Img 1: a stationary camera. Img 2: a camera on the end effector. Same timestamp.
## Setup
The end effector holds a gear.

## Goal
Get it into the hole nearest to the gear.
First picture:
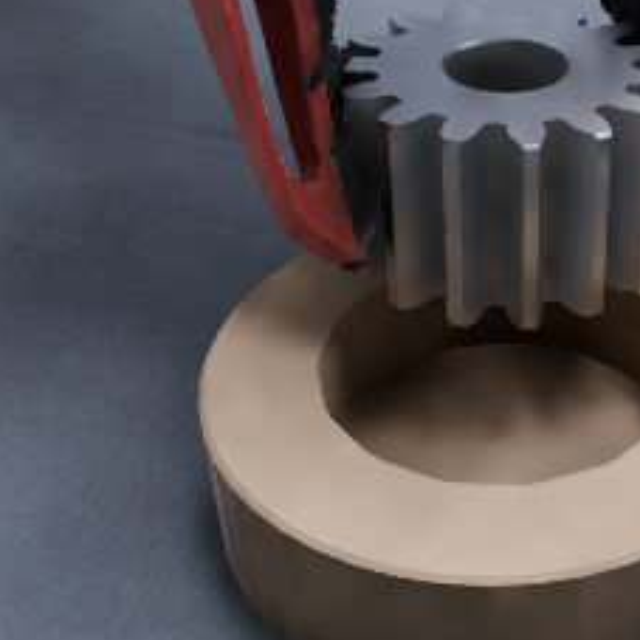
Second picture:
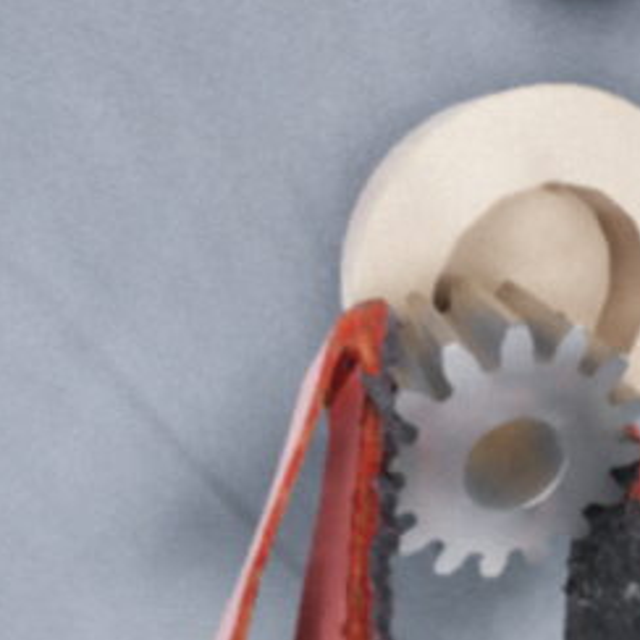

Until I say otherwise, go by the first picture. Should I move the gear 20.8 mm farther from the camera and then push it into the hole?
No. That move goes the wrong way. Shift the gear 20.8 mm closer to the camera. Then guide it straight in.
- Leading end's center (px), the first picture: (506, 238)
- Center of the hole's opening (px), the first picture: (503, 357)
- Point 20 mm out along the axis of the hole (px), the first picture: (501, 219)
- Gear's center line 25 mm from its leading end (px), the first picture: (505, 66)
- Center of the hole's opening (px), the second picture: (547, 312)
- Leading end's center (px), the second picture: (467, 391)
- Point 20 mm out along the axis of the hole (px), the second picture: (603, 349)
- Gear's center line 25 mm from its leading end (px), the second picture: (516, 466)
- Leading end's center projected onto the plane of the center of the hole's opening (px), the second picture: (461, 382)
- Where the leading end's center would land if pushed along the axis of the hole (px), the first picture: (506, 261)
